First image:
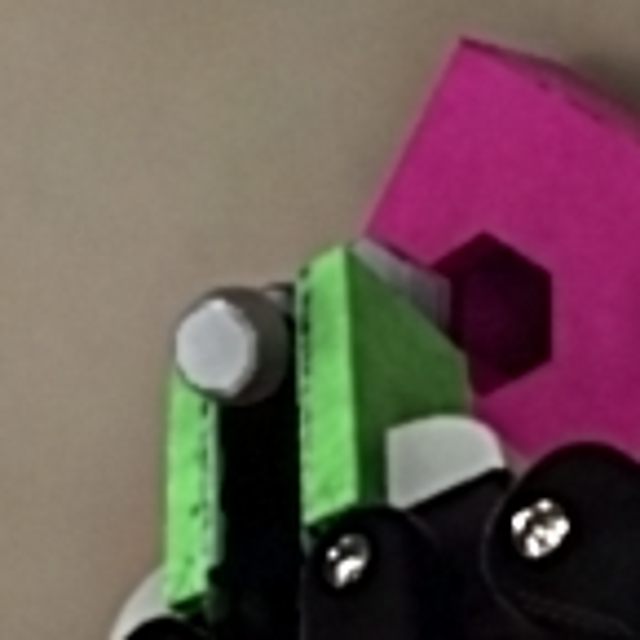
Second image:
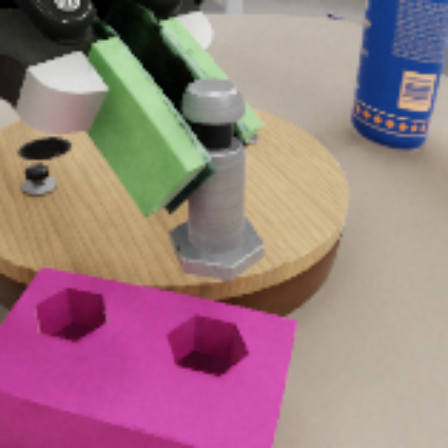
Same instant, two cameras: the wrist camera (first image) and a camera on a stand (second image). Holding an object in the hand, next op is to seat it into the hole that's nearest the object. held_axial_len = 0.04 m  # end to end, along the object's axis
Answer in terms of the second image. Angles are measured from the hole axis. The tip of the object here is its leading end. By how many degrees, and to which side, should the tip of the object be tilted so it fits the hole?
3° to the left

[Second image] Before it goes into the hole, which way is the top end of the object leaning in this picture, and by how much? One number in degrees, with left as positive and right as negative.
3°

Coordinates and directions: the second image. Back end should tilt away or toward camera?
away

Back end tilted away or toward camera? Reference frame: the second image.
toward
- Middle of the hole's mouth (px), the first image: (484, 314)
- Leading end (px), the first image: (382, 325)
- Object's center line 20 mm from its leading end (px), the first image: (306, 336)
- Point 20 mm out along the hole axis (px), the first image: (418, 322)
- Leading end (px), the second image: (216, 253)
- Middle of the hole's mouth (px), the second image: (207, 344)
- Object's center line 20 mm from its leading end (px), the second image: (215, 177)
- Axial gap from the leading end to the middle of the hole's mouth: 30 mm
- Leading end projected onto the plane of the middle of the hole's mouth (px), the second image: (207, 344)
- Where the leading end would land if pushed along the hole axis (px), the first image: (484, 313)
